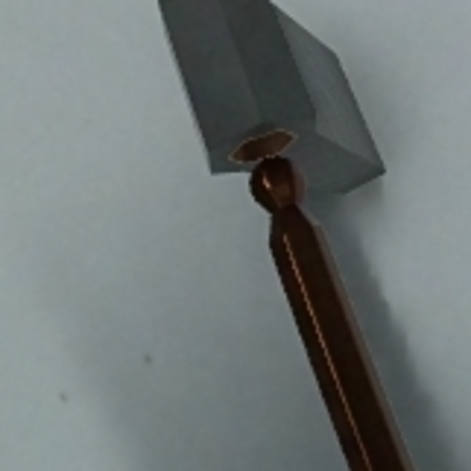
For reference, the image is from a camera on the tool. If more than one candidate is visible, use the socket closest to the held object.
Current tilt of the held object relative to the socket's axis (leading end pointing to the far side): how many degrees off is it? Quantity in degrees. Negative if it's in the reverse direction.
-1

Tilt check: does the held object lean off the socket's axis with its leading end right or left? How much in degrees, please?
Right, 1°

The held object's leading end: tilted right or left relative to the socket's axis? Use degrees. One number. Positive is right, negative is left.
1

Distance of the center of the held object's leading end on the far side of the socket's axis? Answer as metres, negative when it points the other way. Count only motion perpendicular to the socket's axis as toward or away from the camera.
-0.0002
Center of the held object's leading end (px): x=269, y=161
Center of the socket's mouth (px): x=262, y=147
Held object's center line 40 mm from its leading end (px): x=356, y=404
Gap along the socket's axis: 0.0026 m
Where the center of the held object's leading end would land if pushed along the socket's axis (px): x=264, y=146
